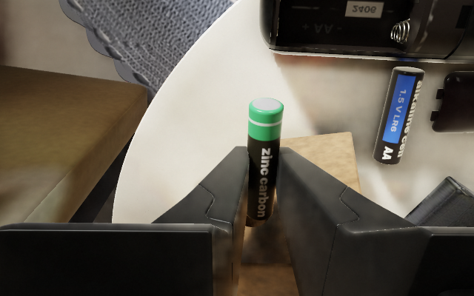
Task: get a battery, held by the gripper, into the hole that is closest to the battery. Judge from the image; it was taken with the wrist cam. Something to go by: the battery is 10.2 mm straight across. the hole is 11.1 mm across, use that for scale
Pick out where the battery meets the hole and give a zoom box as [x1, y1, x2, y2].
[190, 130, 340, 280]
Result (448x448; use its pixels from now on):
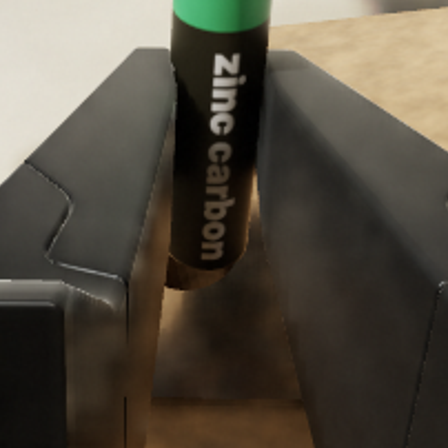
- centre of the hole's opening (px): [193, 260]
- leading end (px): [204, 248]
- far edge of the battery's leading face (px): [197, 220]
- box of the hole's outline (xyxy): [150, 231, 236, 290]
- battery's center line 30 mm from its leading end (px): [219, 43]
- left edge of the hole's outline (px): [150, 271]
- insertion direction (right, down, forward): [0.23, 0.87, 0.43]
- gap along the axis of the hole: 3 mm
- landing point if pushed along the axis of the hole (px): [208, 267]

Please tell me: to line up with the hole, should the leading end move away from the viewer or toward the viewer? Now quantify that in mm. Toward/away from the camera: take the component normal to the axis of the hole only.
away, 2 mm

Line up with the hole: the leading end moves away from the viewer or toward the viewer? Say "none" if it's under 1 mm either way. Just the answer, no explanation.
away

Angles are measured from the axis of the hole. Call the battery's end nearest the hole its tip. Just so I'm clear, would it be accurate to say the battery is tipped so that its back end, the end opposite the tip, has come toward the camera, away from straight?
Yes

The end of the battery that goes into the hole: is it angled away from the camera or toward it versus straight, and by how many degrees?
Away from the camera, 9°

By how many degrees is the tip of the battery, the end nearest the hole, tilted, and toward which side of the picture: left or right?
13° to the left
